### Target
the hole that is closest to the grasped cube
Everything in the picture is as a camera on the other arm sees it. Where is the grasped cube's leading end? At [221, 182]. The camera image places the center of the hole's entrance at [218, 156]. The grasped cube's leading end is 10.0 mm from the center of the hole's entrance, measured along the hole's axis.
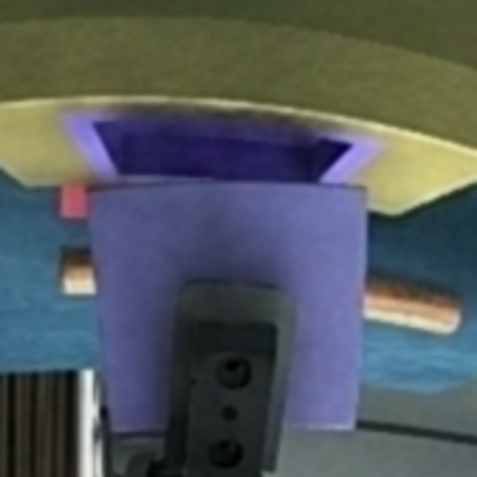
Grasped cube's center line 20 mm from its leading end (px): [224, 268]
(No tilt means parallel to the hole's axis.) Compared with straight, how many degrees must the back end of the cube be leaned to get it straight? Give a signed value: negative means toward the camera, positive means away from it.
-12°
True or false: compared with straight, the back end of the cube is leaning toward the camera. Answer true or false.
false
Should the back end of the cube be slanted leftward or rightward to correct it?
It should be slanted leftward.
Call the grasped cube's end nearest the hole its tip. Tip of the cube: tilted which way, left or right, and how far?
6° to the left
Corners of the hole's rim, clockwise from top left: [90, 121], [354, 144], [308, 190], [118, 175]
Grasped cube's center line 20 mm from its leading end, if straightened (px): [214, 268]
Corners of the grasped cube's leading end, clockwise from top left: [83, 189], [317, 186], [369, 186], [114, 190]
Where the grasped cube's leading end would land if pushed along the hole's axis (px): [224, 141]
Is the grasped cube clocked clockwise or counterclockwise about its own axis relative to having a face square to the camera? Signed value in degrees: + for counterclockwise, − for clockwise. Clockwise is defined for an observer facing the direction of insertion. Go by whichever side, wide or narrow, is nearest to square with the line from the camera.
-3
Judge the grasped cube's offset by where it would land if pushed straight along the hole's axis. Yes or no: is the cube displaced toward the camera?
Yes
